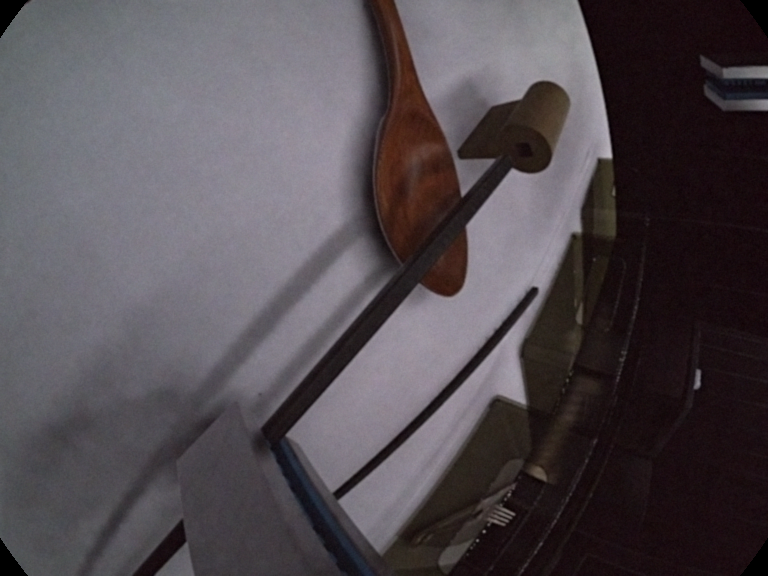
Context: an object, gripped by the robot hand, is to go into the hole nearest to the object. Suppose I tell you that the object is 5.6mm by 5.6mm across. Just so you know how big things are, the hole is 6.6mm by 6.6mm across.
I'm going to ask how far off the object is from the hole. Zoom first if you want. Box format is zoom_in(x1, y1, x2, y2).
zoom_in(470, 110, 570, 210)
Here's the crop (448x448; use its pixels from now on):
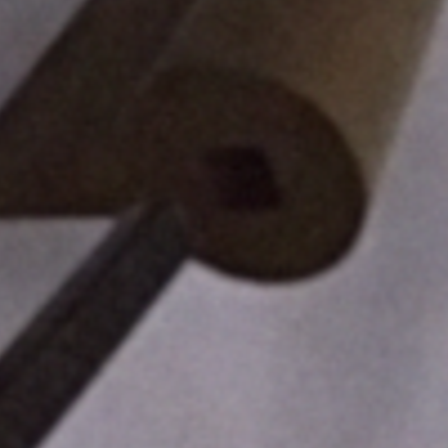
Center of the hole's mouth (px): [240, 180]
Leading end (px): [165, 225]
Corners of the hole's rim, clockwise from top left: [193, 150], [263, 144], [286, 210], [217, 214]
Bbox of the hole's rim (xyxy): [193, 144, 286, 214]
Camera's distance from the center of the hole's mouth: 12.6 cm
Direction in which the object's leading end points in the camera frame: [0.62, -0.70, 0.36]
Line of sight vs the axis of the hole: 37°
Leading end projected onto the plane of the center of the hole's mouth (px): [189, 184]

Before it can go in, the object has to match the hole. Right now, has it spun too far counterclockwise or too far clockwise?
counterclockwise

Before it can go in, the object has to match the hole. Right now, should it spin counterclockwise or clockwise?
clockwise

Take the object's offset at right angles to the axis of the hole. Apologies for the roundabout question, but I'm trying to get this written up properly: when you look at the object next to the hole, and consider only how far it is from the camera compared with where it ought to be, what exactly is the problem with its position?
It's too far from the camera

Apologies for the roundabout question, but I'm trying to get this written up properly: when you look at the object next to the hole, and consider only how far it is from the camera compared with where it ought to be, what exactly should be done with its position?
Move it closer to the camera

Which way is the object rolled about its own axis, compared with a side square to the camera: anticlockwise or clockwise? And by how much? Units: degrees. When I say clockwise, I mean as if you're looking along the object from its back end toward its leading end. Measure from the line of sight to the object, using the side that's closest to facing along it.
24° clockwise

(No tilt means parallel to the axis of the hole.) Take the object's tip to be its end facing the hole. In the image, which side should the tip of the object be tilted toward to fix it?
Left

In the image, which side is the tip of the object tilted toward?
Right

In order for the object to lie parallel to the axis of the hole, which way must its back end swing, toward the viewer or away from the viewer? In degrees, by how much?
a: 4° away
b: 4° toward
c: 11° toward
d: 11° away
a

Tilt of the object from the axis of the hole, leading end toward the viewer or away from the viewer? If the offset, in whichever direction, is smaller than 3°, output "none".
Away
